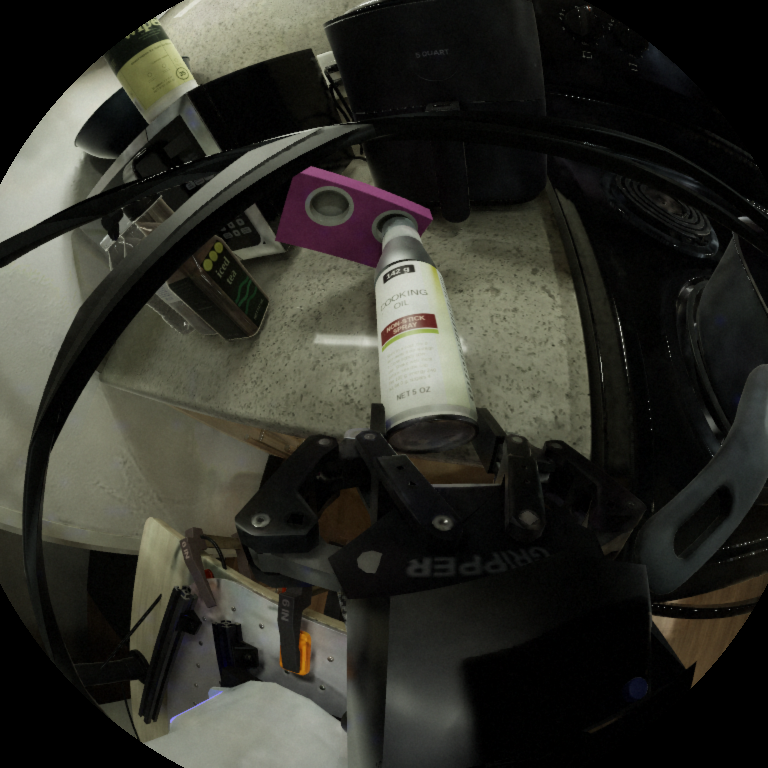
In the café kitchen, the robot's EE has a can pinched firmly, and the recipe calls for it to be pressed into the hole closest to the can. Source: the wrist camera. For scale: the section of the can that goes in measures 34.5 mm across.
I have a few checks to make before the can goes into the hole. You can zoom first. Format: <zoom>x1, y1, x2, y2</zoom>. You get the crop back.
<zoom>320, 160, 470, 310</zoom>
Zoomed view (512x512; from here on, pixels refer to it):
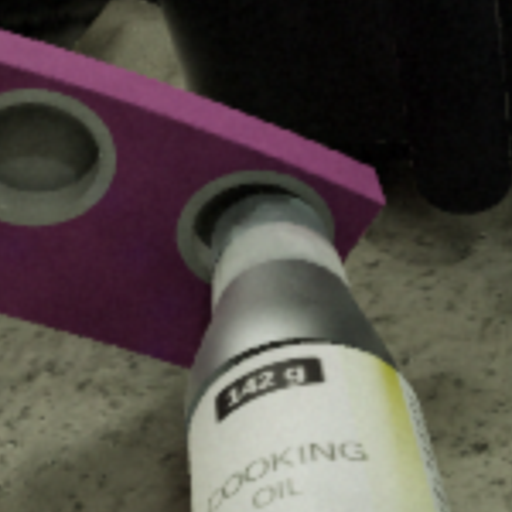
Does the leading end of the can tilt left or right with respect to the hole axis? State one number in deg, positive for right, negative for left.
-1
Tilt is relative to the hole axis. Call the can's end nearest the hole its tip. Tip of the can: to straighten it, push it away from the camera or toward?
Toward
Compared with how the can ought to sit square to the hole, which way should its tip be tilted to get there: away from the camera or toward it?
Toward it
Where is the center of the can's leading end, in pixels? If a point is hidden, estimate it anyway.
(269, 240)
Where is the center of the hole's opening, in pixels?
(255, 235)
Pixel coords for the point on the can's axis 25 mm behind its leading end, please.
(277, 284)
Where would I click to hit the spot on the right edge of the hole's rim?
(319, 228)
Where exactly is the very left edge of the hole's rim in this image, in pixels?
(191, 243)
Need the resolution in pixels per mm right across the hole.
3.5
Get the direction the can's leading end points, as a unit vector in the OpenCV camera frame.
[-0.05, -0.86, 0.51]
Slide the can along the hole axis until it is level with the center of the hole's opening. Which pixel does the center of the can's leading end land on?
(269, 238)
